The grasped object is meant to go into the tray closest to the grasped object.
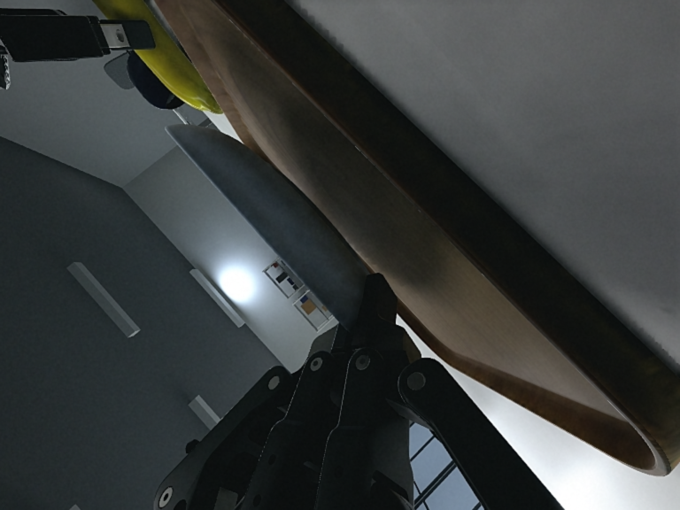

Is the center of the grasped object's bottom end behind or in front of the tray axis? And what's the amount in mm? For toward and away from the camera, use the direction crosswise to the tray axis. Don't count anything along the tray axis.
Hard to tell from this view: somewhere between 6.0 mm in front and 11.0 mm behind. A closer look or another angle would help.
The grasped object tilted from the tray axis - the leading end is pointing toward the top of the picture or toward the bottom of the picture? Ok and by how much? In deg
up, 1°
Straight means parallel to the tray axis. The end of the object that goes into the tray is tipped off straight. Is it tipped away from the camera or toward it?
away
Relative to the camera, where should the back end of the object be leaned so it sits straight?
Away from the camera
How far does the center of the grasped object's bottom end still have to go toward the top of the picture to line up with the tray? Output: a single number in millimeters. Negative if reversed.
0.3
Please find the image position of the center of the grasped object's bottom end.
(318, 231)
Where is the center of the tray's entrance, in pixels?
(333, 217)
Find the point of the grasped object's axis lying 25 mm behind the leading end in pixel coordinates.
(290, 255)
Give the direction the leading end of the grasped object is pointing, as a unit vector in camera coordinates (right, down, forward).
[0.73, -0.67, 0.14]
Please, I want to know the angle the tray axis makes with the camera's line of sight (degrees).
80°
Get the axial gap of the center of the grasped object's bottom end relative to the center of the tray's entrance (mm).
14.0 mm
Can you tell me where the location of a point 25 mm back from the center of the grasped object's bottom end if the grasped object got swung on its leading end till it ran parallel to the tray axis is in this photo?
(290, 255)
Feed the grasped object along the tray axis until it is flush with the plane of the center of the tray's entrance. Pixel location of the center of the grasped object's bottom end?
(333, 218)
